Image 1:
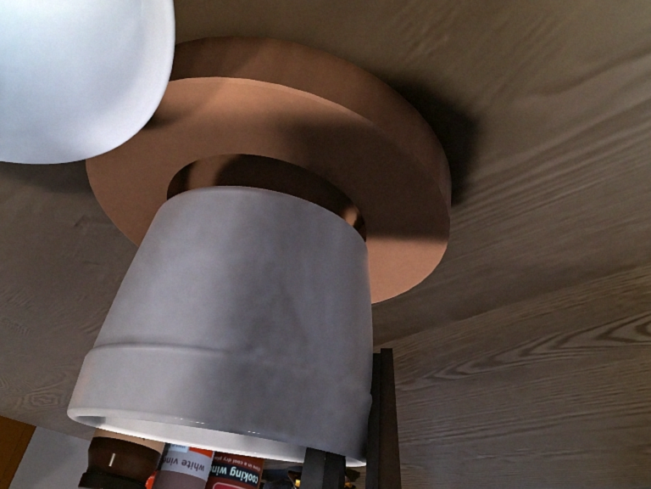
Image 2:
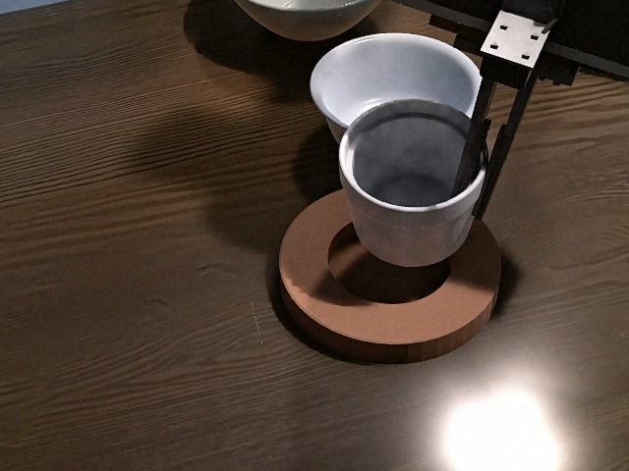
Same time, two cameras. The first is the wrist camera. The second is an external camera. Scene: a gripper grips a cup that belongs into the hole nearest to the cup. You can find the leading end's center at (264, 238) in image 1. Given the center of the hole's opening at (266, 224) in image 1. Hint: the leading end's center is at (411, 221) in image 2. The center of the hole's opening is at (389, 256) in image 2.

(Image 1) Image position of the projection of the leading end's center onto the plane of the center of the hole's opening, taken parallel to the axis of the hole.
(275, 197)
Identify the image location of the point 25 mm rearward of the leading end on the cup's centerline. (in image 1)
(250, 308)
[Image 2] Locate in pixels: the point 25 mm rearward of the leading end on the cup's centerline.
(412, 196)
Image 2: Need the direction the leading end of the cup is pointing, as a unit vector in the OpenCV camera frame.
[0.06, 0.59, 0.80]
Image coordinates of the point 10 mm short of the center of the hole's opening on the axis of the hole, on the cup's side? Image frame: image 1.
(260, 246)
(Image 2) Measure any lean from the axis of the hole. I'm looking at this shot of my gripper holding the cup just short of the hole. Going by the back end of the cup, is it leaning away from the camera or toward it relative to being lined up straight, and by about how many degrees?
Toward the camera, 8.2°
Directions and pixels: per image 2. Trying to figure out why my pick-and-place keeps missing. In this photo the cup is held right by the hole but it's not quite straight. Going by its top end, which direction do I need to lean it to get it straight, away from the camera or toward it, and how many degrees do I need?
Away from the camera, 8.2°
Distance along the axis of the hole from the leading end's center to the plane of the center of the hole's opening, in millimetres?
17.9 mm
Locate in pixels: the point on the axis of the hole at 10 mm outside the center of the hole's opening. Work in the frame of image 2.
(390, 245)
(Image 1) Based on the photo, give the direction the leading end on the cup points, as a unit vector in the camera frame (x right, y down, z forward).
[0.13, -0.90, 0.42]
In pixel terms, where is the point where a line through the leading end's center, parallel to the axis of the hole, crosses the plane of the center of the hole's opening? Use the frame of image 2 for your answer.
(410, 241)
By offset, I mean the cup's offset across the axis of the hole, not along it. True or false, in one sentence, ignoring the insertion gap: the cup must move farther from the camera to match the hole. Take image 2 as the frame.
False, it must not move farther from the camera.
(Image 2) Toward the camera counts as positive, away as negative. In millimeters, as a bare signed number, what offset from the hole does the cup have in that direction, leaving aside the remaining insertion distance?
-14.1
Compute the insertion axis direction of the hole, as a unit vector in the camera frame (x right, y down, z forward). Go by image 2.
[0.01, 0.70, 0.71]
